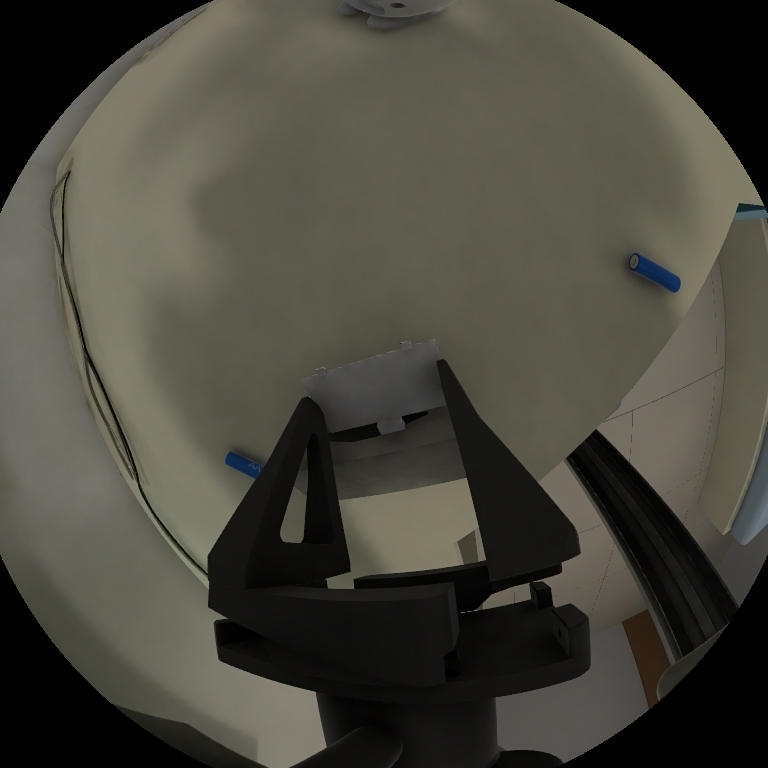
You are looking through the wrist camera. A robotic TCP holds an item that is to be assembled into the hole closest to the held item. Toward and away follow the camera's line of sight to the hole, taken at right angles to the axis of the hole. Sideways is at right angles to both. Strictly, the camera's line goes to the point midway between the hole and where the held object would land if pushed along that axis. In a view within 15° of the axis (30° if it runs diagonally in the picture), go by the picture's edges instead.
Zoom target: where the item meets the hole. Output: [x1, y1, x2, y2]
[240, 200, 560, 520]
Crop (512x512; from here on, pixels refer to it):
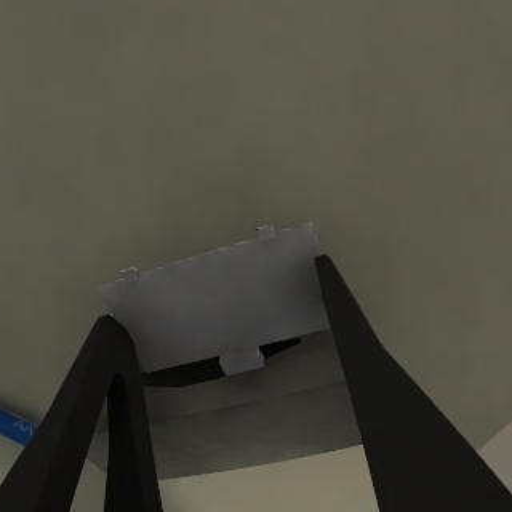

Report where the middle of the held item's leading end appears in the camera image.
(245, 366)

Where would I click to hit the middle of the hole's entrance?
(200, 369)

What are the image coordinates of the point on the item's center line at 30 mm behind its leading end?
(205, 279)

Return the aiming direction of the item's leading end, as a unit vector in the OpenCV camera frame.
[0.34, 0.80, 0.49]

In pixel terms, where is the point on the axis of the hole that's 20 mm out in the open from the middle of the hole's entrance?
(172, 326)

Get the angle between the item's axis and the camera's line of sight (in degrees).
52°

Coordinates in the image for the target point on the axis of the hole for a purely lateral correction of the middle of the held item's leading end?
(195, 360)

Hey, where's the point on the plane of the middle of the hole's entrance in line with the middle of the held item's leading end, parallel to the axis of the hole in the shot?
(250, 375)

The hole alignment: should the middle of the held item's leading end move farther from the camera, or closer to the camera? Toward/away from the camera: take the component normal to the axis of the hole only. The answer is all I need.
Farther

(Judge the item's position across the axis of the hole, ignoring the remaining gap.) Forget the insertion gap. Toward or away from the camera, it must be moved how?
Away from the camera

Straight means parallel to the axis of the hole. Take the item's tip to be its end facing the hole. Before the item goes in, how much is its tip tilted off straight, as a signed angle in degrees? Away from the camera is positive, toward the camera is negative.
-9°

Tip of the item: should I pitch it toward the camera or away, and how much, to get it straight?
Away, 9°

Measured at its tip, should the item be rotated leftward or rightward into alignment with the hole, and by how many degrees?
Rightward, 4°

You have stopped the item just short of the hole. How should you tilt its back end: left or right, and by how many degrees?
Left, 4°
